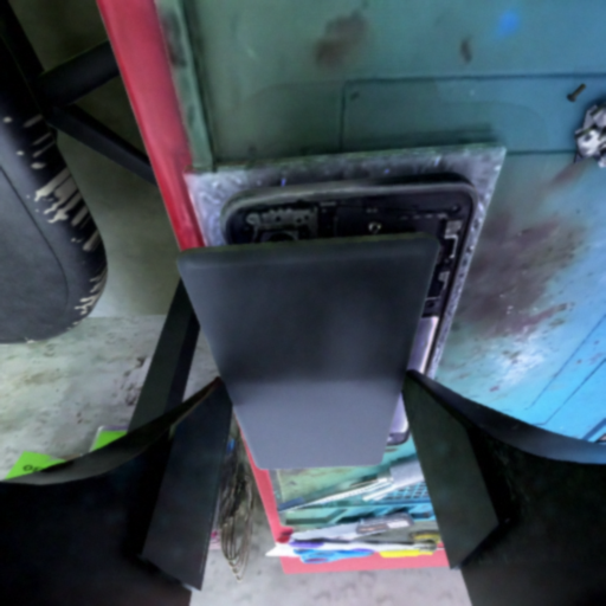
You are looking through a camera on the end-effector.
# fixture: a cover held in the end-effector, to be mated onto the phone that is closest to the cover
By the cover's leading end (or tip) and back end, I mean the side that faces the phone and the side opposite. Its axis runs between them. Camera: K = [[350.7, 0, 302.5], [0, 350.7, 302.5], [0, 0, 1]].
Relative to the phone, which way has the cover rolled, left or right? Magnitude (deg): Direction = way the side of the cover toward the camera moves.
right, 1 degree
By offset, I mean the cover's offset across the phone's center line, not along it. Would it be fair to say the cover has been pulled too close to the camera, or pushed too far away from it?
pulled
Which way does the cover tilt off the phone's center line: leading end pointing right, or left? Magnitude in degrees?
right, 1 degree
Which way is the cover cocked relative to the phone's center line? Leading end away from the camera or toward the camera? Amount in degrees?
toward, 1 degree
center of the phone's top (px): (347, 391)
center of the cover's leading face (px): (314, 392)
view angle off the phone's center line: 58 degrees
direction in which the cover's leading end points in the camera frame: [-0.02, -0.71, 0.71]
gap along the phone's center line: 0.0058 m
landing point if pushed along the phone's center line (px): (313, 381)
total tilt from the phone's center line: 2 degrees
